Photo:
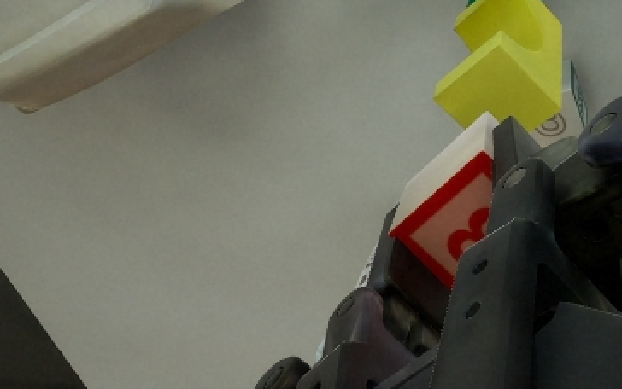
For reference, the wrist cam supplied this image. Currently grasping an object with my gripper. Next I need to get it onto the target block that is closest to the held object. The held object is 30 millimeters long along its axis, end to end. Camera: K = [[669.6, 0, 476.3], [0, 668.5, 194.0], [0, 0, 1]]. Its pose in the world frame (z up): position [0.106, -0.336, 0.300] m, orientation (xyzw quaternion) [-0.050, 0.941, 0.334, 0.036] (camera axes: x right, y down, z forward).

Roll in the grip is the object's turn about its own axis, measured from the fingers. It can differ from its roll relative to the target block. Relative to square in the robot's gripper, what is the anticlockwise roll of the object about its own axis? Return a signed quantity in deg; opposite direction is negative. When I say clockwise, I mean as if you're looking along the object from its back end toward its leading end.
+3
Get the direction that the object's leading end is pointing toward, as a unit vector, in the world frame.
[0.03, 0.27, -0.96]
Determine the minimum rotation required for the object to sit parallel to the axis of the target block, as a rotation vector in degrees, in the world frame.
[-16, 2, 0]
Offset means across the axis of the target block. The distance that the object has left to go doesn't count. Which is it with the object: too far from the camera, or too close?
Too far from the camera, 2 mm.
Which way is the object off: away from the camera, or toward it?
away
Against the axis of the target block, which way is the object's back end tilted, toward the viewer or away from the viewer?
toward
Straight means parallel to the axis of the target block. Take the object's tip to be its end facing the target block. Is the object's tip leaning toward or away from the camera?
It's leaning away from the camera.
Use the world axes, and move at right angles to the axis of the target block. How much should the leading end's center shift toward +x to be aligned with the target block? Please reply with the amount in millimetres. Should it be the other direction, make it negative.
0
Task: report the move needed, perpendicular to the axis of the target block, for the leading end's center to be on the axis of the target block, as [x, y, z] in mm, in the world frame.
[0.2, -2.0, 0.0]
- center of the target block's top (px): (496, 104)
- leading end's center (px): (485, 186)
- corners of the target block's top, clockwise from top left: (431, 99), (499, 43), (563, 109), (494, 158)
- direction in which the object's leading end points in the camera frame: [0.04, -0.40, 0.92]
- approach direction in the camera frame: [0.10, -0.62, 0.77]
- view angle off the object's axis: 23 deg
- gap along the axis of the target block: 39 mm
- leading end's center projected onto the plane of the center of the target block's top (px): (496, 109)
